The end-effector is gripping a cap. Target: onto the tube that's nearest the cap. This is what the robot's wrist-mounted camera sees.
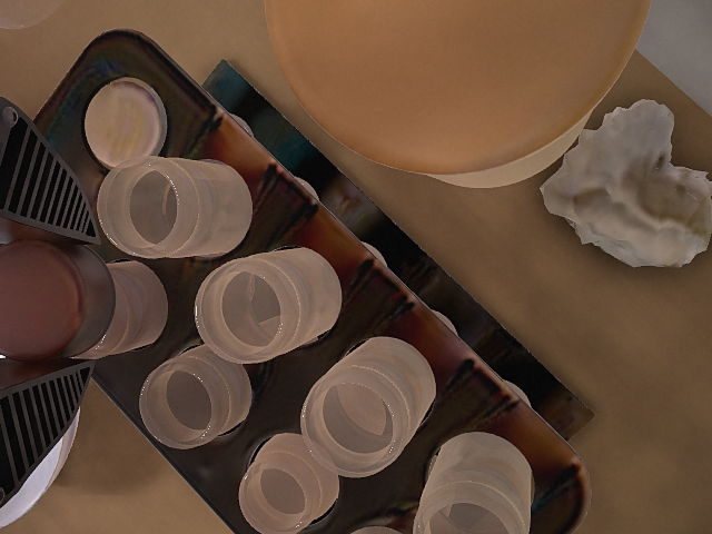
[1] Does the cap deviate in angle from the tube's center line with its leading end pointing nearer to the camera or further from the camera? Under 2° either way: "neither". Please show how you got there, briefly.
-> If it were straight, the cap would be seen about 38° from end-on
It's seen about 30° from end-on
Its rear end leans 38 - 30 = 8° nearer to the camera, so its leading end points further from the camera
Answer: Further
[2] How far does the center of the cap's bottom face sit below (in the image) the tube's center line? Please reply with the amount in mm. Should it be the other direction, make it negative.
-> -5.6
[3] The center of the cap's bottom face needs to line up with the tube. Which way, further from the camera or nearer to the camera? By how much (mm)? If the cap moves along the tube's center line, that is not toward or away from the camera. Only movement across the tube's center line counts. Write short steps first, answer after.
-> Leading end at (60, 298), tube at (72, 317)
Gap along the axis ≈ 20.2 mm
Pushed straight on, it lands at (106, 290)
Its miss has a component of 39.1 px nearer to the camera
Scale that way ≈ 2.99 px/mm
Offset = 39.1 / 2.99 = 13.1 mm
Answer: 13.1 mm further
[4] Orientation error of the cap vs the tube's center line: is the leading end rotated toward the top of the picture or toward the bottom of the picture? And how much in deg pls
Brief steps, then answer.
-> Leading end at (60, 298)
10 mm back along its center line: (38, 299)
If it were straight, that would be at (33, 303)
The difference has a component of 2.6 px toward the top of the picture
At about 4.09 px/mm, that's 2.6 / 4.09 = 0.6 mm
Its rear end leans asin(0.6 / 10) = 3° that way, so its leading end points toward the bottom of the picture
Answer: 3° down
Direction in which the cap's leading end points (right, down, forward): [0.12, 0.02, 0.99]
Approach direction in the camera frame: [0.25, -0.07, 0.97]
